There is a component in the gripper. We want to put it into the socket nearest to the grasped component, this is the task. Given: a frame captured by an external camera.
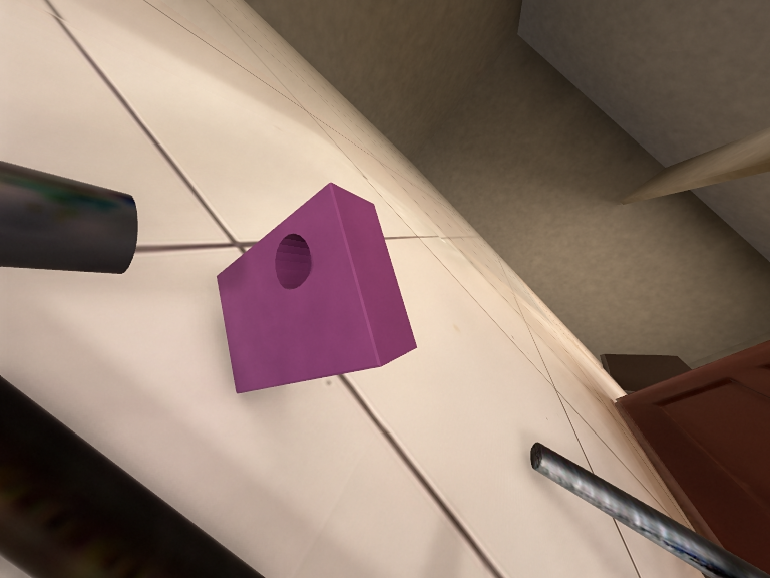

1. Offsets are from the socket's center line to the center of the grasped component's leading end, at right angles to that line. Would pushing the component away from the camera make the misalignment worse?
Yes
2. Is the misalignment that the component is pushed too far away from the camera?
Yes
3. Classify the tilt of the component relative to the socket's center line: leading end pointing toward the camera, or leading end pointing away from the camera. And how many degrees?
away, 2°
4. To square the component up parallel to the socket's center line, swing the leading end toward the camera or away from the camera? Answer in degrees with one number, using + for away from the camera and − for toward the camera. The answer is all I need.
-2
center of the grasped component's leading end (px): (125, 235)
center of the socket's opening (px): (292, 262)
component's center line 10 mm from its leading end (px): (46, 222)
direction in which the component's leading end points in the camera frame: [0.51, 0.03, 0.86]
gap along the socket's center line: 35 mm
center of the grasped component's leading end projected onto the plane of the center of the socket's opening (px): (275, 253)
